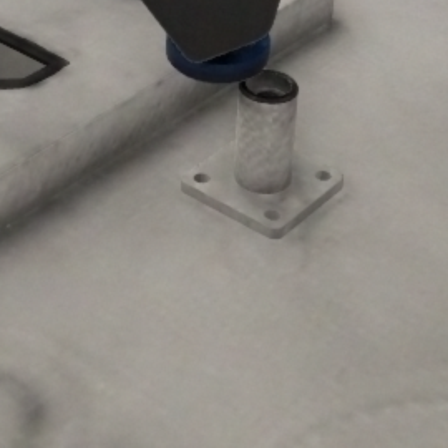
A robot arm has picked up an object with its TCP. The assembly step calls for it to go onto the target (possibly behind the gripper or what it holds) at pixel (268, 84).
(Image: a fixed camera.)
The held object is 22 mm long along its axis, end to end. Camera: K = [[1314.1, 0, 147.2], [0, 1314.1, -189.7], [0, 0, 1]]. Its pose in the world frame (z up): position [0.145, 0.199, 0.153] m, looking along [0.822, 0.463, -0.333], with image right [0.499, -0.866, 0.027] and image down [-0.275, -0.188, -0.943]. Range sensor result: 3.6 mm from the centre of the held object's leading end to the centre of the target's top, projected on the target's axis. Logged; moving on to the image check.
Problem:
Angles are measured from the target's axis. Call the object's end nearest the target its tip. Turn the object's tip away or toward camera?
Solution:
toward

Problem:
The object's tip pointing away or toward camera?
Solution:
away

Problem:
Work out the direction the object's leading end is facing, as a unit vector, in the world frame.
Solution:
[0.09, 0.04, -1.00]

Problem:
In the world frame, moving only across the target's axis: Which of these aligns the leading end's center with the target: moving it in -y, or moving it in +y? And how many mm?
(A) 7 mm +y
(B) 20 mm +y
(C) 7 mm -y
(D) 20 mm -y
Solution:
C

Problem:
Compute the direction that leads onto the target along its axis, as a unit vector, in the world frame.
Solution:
[0.00, 0.00, -1.00]

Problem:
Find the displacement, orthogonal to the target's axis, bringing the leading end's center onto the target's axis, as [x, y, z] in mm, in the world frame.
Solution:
[2.3, -7.0, 0.0]

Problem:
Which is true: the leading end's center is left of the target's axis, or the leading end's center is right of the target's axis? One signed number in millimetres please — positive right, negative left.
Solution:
-7

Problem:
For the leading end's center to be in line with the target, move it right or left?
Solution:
Right

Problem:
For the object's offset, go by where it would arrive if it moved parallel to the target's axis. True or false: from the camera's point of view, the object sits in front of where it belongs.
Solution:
False

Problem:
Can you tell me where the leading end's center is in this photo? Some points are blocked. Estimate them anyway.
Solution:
[217, 54]

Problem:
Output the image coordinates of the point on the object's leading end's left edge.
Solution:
[165, 50]

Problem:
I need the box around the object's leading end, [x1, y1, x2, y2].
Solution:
[166, 25, 269, 86]

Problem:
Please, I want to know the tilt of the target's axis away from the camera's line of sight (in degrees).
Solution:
59.1

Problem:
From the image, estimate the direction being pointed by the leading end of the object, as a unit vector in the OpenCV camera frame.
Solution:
[-0.02, 0.91, 0.42]

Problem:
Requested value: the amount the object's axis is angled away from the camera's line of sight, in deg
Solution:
54.8

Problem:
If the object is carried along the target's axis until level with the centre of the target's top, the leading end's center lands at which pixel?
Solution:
[216, 77]

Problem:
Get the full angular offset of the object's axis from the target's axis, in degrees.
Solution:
5.4
